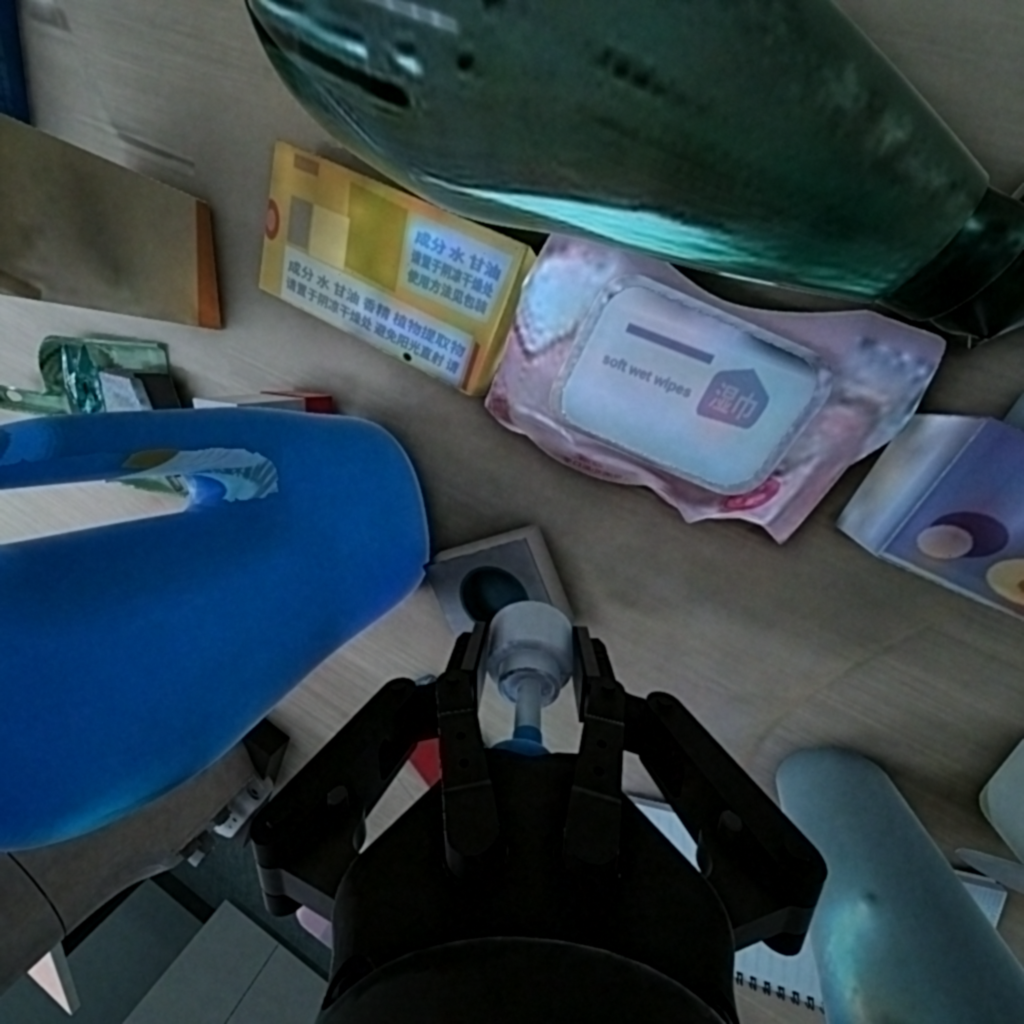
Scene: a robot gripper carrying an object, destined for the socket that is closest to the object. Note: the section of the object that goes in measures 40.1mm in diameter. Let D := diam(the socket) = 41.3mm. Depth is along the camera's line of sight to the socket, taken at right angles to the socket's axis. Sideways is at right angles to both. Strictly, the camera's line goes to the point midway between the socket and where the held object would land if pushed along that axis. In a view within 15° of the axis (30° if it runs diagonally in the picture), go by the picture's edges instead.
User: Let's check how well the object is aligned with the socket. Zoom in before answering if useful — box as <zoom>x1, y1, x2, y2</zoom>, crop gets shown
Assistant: <zoom>360, 540, 700, 880</zoom>
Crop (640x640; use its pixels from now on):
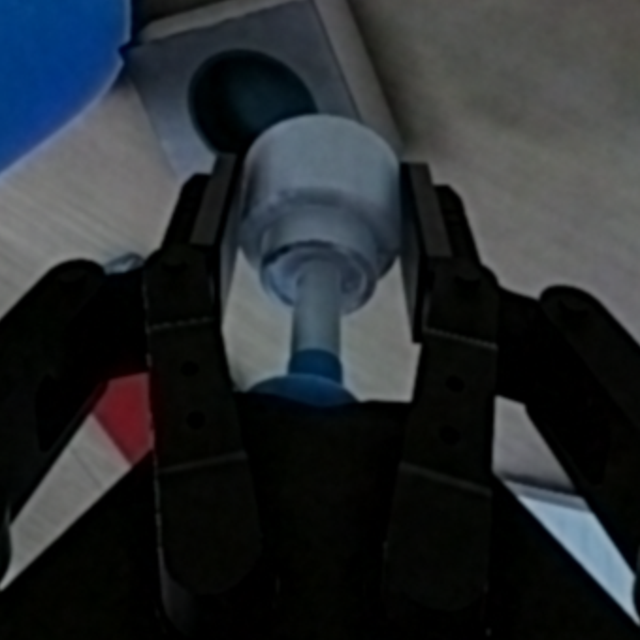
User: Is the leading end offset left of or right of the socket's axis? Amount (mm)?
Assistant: 25.9 mm right
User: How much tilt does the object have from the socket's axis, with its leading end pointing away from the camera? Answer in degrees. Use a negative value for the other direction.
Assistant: -1
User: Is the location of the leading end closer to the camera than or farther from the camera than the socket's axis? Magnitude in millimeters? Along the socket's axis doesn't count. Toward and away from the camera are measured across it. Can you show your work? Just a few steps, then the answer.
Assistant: Leading end at (321, 174), socket at (251, 114)
Gap along the axis ≈ 36.0 mm
Pushed straight in, it lands at (354, 106)
Its miss has a component of 63.0 px closer to the camera
Scale that way ≈ 2.65 px/mm
Offset = 63.0 / 2.65 = 23.8 mm
=> 23.8 mm closer
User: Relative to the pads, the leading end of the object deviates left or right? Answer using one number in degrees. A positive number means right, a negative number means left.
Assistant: 0
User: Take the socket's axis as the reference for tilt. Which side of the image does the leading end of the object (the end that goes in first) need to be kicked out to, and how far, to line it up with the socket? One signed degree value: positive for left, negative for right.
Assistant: -18°
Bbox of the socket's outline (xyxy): [193, 55, 312, 170]
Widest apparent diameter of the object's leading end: 154 px
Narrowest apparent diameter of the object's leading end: 115 px
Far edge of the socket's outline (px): (226, 158)
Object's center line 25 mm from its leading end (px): (319, 254)
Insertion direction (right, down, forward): [0.33, -0.29, 0.90]
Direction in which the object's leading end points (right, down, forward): [0.06, -0.46, 0.89]
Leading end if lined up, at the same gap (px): (203, 178)
